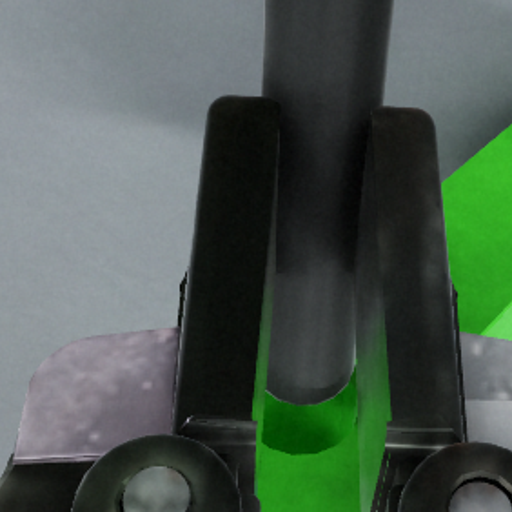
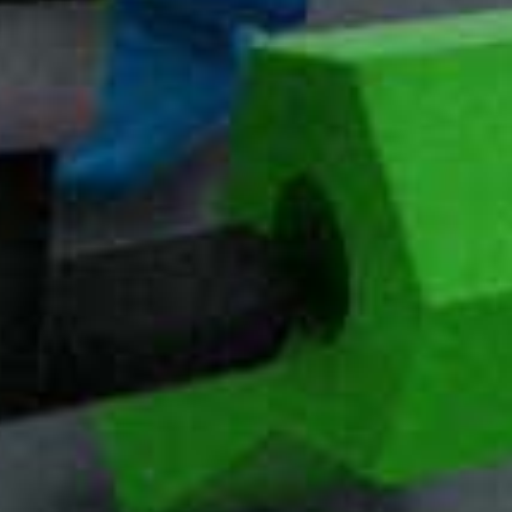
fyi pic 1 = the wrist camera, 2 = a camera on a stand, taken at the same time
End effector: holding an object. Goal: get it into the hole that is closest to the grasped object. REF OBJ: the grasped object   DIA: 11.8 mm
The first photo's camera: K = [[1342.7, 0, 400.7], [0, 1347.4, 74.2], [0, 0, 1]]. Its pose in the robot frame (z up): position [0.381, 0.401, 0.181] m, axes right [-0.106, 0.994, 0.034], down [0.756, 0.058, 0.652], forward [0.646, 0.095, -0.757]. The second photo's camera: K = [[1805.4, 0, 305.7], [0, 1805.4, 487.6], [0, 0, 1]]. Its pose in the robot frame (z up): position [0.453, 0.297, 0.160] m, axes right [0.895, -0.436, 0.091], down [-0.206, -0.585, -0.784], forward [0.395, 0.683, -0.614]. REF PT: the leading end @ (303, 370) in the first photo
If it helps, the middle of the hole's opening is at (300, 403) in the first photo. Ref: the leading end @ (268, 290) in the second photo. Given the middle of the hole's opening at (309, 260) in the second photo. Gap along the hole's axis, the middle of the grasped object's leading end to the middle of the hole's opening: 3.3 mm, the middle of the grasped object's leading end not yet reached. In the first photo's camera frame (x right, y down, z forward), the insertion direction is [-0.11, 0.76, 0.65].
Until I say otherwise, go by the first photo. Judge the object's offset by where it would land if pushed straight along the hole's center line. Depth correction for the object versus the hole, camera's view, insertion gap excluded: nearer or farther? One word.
nearer
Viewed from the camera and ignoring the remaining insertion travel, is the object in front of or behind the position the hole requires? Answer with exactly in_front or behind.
behind
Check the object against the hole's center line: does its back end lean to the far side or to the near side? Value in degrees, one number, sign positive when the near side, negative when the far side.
-1
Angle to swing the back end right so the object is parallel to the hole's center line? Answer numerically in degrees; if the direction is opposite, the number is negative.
1
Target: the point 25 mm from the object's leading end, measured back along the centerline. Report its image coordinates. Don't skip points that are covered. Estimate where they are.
(313, 223)
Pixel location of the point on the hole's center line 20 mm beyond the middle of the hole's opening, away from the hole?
(310, 293)
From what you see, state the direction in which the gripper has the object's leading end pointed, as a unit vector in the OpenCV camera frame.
[-0.09, 0.76, 0.64]
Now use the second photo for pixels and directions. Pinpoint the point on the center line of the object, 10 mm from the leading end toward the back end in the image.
(153, 313)
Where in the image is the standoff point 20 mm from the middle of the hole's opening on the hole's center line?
(73, 301)
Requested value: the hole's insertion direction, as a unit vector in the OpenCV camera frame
[0.90, -0.21, 0.40]
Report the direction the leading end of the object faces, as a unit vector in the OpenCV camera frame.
[0.89, -0.22, 0.40]
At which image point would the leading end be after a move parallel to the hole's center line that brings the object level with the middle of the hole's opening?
(306, 283)
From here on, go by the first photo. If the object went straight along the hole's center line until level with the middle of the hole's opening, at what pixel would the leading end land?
(301, 388)
